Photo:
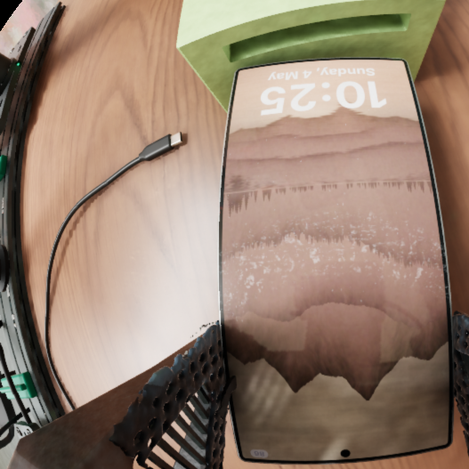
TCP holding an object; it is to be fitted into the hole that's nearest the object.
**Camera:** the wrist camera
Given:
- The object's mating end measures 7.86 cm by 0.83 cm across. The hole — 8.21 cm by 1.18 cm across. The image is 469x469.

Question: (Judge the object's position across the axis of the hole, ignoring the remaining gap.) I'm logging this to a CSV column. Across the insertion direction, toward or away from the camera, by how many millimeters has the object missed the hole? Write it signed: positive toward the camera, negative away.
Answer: -14.1
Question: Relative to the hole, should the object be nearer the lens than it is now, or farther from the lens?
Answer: Nearer
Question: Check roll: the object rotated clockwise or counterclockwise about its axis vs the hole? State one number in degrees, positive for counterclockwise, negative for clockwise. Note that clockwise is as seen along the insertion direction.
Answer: -2
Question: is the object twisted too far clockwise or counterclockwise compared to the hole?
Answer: clockwise
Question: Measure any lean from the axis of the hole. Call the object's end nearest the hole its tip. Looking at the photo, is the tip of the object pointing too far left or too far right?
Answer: It's pointing too far right.
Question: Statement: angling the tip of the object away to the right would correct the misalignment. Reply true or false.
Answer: false
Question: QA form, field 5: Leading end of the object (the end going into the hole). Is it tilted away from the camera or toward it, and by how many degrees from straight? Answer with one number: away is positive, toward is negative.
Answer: 8°
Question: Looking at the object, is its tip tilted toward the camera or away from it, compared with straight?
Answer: away
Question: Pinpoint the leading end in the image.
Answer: (322, 63)
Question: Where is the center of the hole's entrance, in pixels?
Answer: (318, 31)
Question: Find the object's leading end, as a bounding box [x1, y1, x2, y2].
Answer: [238, 58, 406, 77]
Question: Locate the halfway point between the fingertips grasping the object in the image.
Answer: (336, 333)
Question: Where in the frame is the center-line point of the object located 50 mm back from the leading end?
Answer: (325, 154)
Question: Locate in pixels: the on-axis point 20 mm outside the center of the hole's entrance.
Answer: (327, 62)
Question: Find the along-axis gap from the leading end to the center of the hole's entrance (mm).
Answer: 7.7 mm
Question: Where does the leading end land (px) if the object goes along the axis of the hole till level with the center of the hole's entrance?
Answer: (319, 52)
